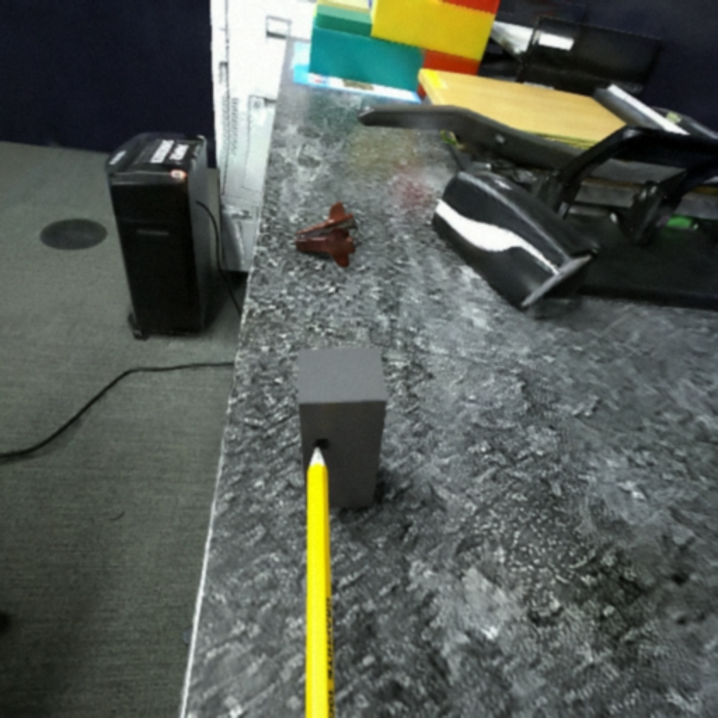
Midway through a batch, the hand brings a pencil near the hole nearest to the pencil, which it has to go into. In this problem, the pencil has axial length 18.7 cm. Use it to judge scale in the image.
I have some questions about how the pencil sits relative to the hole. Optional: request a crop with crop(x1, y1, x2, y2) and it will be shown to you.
crop(230, 370, 380, 520)
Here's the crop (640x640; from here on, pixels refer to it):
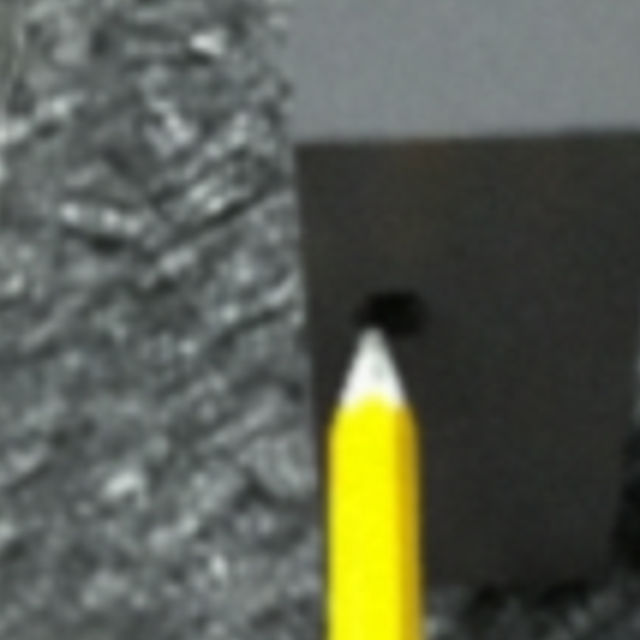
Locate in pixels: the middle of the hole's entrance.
[393, 315]
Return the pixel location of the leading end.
[372, 333]
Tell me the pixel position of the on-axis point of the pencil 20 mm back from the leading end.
[374, 509]
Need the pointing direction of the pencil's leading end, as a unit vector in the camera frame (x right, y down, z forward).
[-0.08, -0.64, 0.76]
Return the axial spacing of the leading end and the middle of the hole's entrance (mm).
4.8
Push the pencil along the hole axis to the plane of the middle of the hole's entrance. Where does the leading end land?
[371, 291]
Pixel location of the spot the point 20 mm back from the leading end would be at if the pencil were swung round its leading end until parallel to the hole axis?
[376, 520]
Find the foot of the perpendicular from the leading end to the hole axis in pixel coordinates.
[394, 356]
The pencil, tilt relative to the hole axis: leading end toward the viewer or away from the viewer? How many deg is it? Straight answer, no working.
5 degrees away
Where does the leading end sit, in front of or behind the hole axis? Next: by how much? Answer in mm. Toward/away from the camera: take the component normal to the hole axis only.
4.3 mm in front
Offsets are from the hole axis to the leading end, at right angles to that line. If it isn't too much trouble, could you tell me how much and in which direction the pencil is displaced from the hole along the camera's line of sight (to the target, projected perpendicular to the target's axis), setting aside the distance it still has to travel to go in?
4.3 mm toward the camera
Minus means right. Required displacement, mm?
-2.0 mm
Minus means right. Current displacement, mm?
2.0 mm
